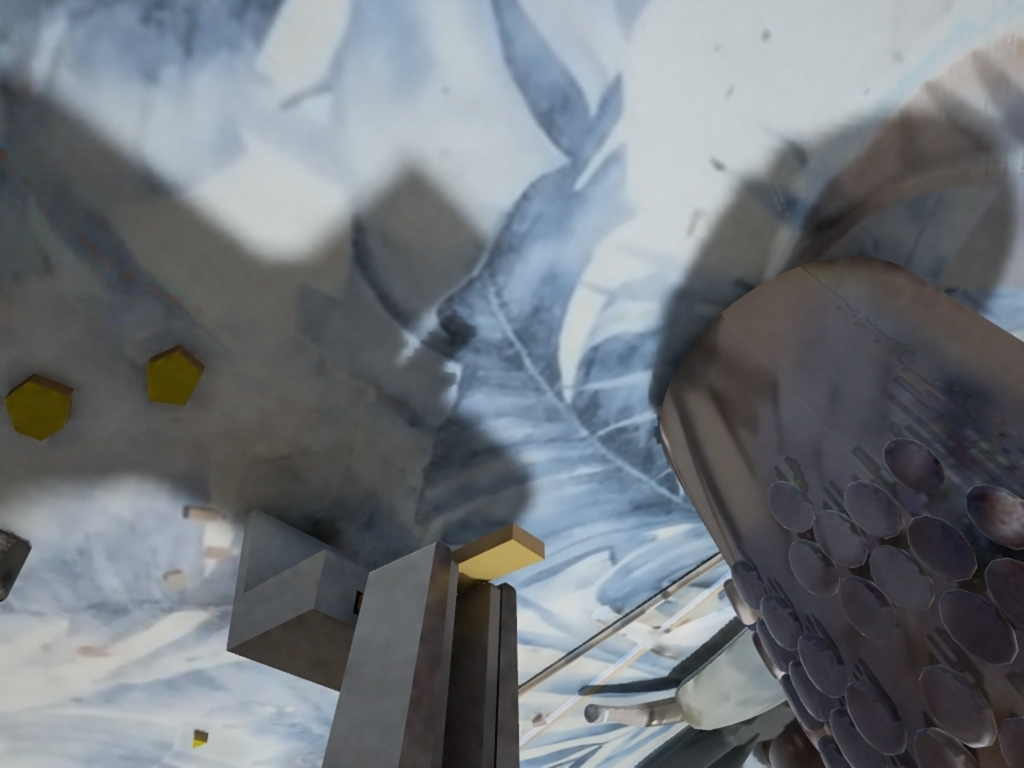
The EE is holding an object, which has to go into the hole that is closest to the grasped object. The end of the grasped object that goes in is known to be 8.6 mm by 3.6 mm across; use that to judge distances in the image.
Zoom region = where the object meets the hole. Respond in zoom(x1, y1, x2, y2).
zoom(310, 570, 410, 670)
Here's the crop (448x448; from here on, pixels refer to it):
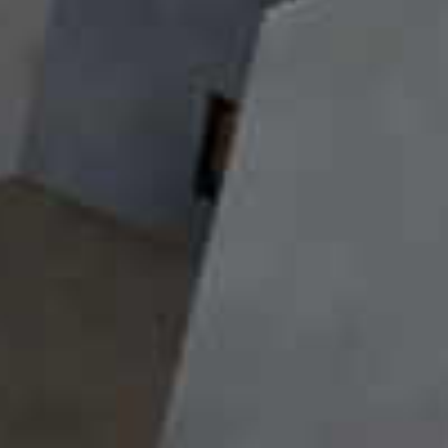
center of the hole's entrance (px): (281, 178)
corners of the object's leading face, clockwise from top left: (218, 116), (337, 173), (326, 241), (205, 184)
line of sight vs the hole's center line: 43.7 degrees
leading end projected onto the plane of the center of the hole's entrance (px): (237, 194)

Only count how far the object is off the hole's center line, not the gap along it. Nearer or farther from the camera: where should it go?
farther

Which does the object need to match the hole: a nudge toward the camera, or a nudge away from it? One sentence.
It needs a nudge away from the camera.

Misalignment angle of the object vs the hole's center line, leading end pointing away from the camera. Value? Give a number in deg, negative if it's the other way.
0.5
